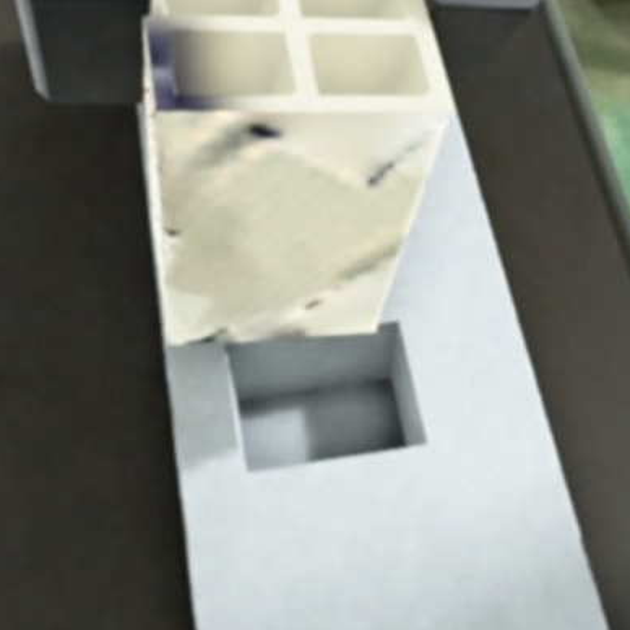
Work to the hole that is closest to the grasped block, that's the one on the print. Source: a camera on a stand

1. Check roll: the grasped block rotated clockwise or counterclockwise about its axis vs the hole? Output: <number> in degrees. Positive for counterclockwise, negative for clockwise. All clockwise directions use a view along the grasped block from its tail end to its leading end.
0

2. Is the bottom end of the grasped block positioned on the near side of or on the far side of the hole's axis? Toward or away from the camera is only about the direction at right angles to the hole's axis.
far side

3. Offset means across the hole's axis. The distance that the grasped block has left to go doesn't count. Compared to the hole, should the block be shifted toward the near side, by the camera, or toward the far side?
Toward the near side, 4.9 mm.

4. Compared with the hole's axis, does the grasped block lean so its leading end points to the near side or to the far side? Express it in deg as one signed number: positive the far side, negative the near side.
0

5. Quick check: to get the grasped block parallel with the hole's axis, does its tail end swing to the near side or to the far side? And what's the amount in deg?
0°

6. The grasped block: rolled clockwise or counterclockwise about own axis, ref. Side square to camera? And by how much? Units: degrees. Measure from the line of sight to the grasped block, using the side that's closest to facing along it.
14° counterclockwise

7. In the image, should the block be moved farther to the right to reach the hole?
Yes

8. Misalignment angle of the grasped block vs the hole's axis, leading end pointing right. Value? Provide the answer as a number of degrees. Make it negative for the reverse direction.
-8

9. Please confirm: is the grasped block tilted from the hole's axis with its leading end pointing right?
no

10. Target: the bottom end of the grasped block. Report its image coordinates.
x=263, y=269

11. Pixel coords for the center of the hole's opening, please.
x=324, y=393

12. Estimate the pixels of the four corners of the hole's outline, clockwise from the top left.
x=224, y=344, x=399, y=320, x=428, y=444, x=242, y=473

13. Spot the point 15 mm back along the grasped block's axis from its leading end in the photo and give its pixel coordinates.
x=279, y=137

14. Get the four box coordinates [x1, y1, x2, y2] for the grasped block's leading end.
[152, 203, 376, 344]

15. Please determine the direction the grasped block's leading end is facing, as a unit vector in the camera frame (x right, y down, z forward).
[-0.17, 0.39, 0.91]

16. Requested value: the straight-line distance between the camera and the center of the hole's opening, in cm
8.4 cm

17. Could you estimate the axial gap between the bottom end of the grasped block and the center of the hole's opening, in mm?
13.8

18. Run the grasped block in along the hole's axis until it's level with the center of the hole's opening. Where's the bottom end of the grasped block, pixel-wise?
x=273, y=353
